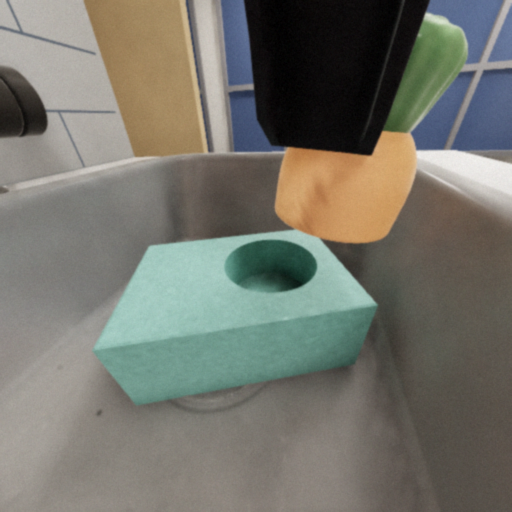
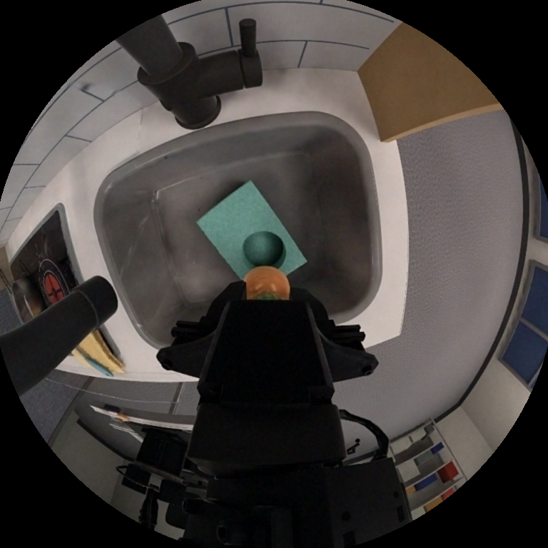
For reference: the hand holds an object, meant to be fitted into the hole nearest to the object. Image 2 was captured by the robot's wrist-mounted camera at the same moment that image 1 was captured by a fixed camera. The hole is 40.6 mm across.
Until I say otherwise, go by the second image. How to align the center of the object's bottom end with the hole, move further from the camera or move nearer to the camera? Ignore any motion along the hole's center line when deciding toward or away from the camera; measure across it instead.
nearer
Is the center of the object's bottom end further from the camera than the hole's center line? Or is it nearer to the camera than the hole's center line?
further
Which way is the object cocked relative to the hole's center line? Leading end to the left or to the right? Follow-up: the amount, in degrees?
0°
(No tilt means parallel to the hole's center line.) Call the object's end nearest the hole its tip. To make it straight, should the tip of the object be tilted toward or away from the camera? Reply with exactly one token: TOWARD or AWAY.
AWAY
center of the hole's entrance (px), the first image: [269, 261]
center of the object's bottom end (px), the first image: [328, 214]
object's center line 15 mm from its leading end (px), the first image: [342, 169]
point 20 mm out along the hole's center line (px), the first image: [269, 219]
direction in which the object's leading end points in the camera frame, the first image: [-0.08, 0.80, 0.59]
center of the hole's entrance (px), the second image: [263, 253]
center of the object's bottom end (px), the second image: [265, 286]
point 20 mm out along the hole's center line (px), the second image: [263, 258]
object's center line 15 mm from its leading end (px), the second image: [266, 296]
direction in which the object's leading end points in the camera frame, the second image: [-0.07, -0.46, 0.89]
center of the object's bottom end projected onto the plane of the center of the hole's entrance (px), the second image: [264, 275]
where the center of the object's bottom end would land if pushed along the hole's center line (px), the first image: [319, 271]
